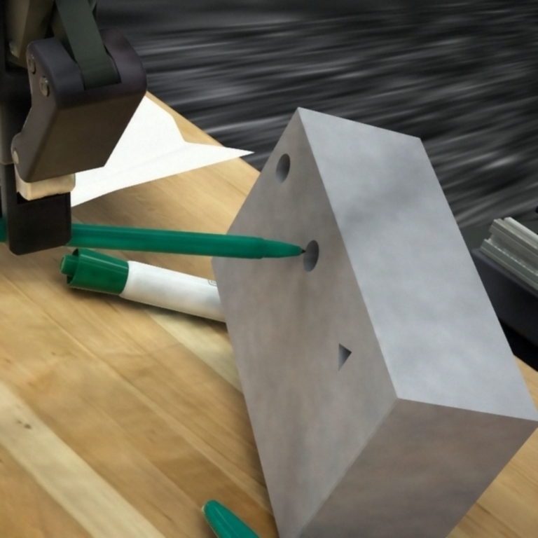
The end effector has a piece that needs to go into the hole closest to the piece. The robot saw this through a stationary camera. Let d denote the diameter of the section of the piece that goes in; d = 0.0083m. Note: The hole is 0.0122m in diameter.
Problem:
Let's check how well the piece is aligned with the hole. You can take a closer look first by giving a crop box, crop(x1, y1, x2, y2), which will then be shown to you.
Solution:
crop(220, 180, 350, 310)
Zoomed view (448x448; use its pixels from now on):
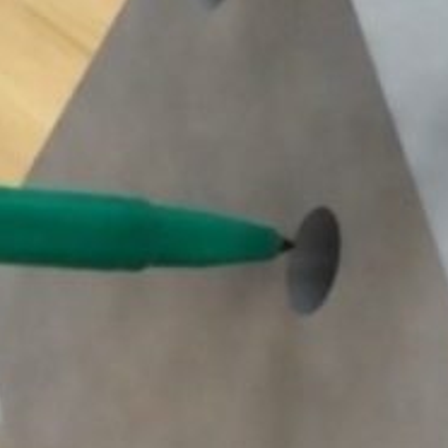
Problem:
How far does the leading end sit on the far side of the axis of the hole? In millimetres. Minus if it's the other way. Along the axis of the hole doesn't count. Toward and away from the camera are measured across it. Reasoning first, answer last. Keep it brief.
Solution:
Leading end at x=295, y=245, hole at x=313, y=261
Gap along the axis ≈ 0.2 mm
Pushed straight in, it lands at x=296, y=246
Its miss has a component of 19.6 px away from the camera
Scale that way ≈ 4.11 px/mm
Offset = 19.6 / 4.11 = 4.8 mm
Final answer: +4.8
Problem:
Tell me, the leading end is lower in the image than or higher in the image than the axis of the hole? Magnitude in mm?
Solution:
1.3 mm higher
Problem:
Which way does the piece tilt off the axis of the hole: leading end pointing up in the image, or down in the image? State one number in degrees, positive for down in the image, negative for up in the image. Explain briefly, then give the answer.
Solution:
Leading end at x=295, y=245
30 mm back along its center line: x=73, y=230
If it were straight, that would be at x=52, y=195
The difference has a component of 30.1 px down in the image
At about 9.28 px/mm, that's 30.1 / 9.28 = 3.2 mm
Its rear end leans asin(3.2 / 30) = 6° that way, so its leading end points up in the image
Final answer: -6
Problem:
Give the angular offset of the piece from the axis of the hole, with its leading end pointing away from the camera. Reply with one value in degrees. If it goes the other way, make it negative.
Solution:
+11
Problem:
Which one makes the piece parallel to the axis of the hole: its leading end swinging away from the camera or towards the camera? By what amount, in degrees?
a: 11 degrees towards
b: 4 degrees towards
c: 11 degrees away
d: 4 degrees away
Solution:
a
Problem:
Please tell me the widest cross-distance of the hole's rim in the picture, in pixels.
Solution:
111
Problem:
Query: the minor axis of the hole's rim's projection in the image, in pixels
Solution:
51
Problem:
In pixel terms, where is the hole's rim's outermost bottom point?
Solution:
x=301, y=316
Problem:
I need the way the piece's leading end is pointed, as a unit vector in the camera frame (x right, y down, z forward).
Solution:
[0.81, 0.05, 0.59]
